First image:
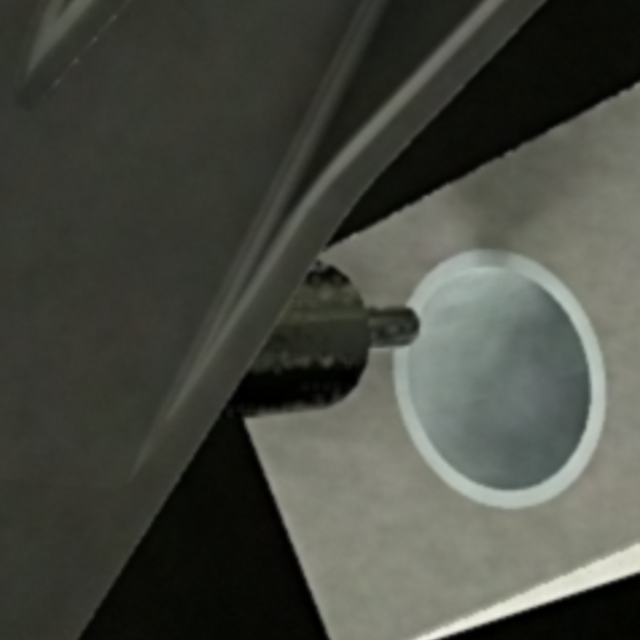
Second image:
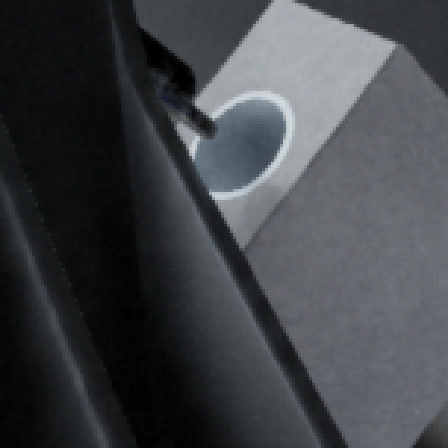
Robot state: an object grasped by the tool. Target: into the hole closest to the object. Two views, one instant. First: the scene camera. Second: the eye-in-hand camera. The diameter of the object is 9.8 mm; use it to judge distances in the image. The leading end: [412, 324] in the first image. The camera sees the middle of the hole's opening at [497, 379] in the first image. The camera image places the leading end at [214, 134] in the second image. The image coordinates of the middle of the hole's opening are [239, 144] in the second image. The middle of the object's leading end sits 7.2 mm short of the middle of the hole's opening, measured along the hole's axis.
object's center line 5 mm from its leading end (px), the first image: [357, 330]
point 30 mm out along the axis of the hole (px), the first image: [139, 471]
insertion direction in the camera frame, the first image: [0.64, -0.17, 0.75]
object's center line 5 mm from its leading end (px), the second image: [187, 113]
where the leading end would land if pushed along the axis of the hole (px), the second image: [250, 166]
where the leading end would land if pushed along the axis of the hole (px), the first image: [491, 306]
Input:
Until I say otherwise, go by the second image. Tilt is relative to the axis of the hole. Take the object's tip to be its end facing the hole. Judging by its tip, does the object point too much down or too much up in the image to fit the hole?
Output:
up
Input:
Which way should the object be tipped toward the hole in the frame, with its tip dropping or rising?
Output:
dropping
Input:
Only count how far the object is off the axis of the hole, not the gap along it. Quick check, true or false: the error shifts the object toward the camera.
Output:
True
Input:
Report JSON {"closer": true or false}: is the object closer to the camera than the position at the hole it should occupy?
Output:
{"closer": true}
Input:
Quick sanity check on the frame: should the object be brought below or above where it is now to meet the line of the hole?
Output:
Above
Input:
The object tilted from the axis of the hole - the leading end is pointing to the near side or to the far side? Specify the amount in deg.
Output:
far side, 4.3 degrees
